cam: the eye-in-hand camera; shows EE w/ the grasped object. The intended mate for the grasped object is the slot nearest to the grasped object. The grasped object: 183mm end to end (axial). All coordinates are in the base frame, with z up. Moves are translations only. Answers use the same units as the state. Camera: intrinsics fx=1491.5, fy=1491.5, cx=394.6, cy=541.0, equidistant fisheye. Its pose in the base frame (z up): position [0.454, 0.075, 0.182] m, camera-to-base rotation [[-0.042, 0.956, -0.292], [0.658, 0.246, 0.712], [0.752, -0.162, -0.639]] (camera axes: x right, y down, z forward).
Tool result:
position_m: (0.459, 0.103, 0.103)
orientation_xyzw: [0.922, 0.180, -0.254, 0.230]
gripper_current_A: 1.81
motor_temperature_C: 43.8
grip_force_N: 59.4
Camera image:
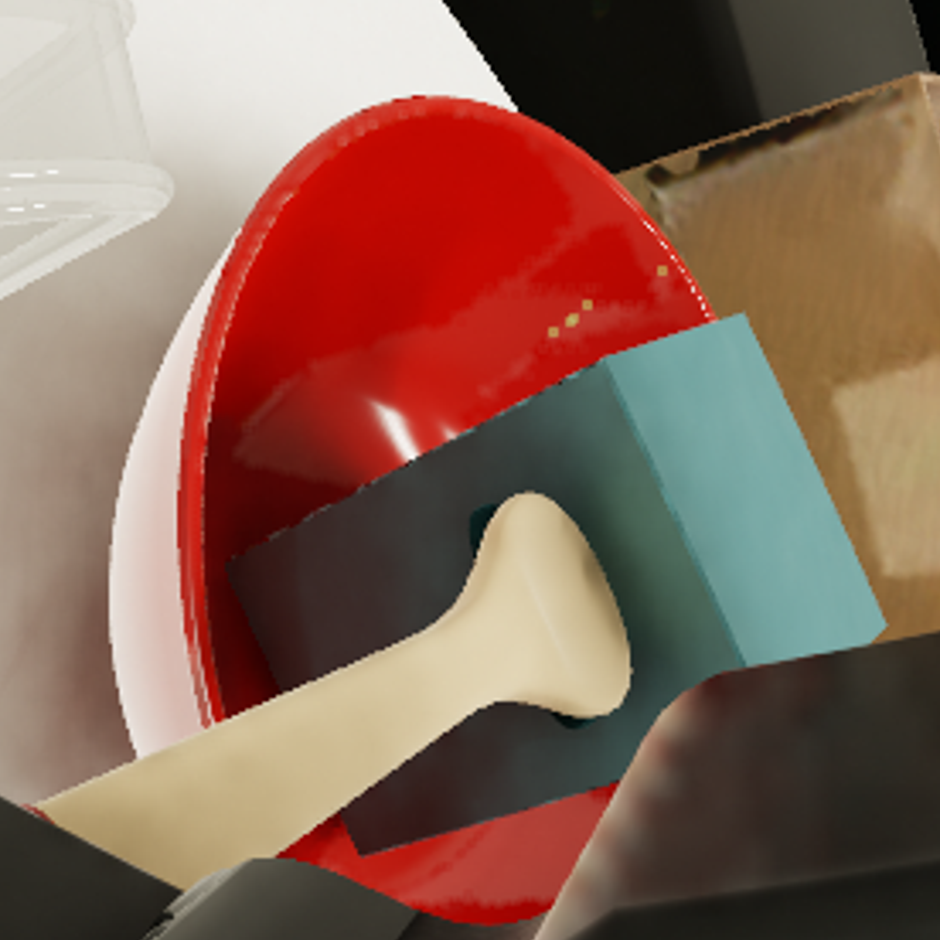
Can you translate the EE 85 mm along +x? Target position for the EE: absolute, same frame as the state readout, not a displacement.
(0.544, 0.103, 0.103)
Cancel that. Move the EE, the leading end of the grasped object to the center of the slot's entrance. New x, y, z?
(0.462, 0.105, 0.091)
